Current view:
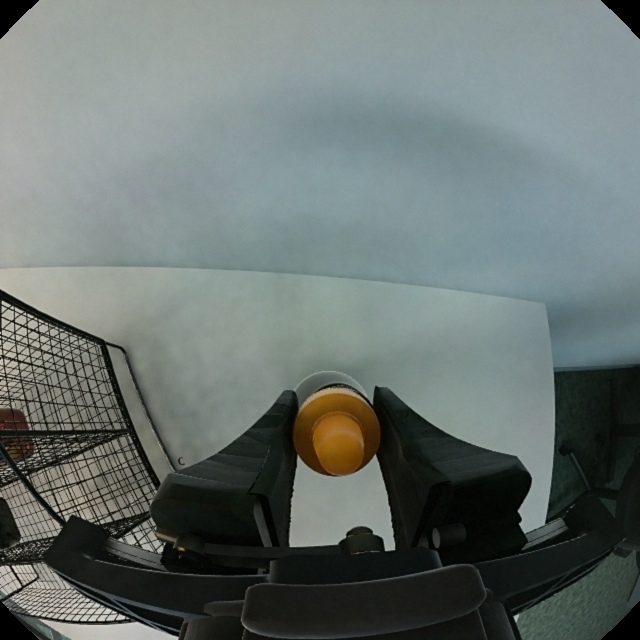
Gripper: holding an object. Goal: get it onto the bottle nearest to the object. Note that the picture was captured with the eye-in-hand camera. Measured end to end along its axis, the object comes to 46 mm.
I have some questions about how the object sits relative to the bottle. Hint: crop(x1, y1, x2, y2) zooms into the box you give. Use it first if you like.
crop(250, 320, 430, 500)
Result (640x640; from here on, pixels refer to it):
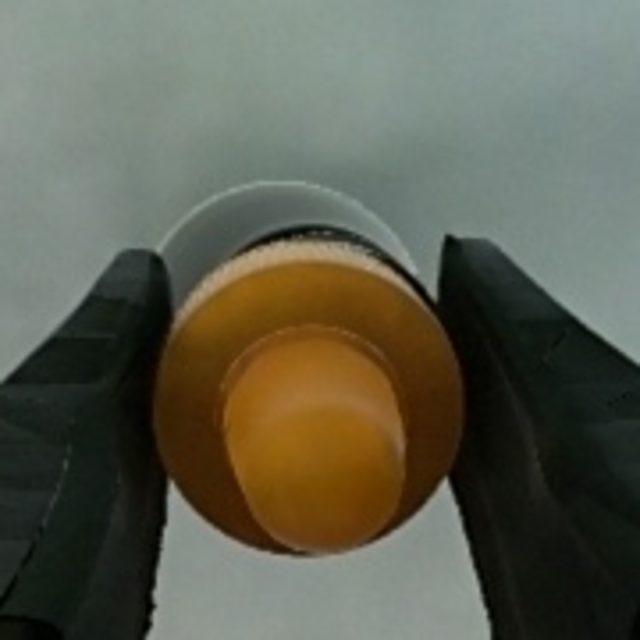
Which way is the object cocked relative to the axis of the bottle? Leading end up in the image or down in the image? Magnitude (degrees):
5° up
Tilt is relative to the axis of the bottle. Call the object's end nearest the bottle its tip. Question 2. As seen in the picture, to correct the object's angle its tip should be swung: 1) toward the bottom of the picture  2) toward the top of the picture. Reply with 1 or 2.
1
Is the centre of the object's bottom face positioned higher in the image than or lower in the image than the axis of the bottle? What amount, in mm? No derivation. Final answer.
2.3 mm lower
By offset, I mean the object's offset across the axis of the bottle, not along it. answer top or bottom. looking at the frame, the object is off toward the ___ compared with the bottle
bottom
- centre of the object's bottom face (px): (302, 379)
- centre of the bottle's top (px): (347, 349)
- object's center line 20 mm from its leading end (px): (312, 418)
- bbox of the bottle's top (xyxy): [246, 249, 444, 447]
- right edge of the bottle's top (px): (446, 346)
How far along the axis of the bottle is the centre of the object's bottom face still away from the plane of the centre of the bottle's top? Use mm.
Unclear when looking along the axis: roughly 8 to 22 mm. A side view would help.
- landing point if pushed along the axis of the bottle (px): (288, 369)
